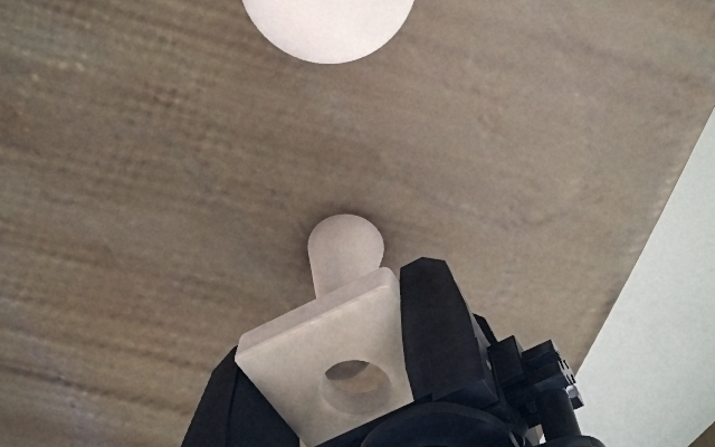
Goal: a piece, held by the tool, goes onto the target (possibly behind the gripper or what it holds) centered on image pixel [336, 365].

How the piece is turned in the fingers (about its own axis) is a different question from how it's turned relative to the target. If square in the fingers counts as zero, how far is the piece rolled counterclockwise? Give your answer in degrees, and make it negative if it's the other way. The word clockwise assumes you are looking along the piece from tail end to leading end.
-0.9
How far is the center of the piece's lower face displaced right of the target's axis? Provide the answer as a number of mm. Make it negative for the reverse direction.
6
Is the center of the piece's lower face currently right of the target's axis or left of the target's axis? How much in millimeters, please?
right, 6 mm
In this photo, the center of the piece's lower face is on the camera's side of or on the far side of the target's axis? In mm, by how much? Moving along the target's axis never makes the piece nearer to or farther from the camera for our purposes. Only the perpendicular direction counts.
camera's side, 2 mm
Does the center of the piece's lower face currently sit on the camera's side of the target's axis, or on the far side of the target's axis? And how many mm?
camera's side, 2 mm
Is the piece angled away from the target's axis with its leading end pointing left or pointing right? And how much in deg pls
right, 0.9°
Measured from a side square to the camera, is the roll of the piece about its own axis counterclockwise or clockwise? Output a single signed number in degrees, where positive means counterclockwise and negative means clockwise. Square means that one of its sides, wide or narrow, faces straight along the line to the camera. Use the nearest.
34.3
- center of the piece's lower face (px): (359, 363)
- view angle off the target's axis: 38.9°
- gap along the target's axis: 1 mm
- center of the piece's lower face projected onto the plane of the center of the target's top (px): (359, 361)
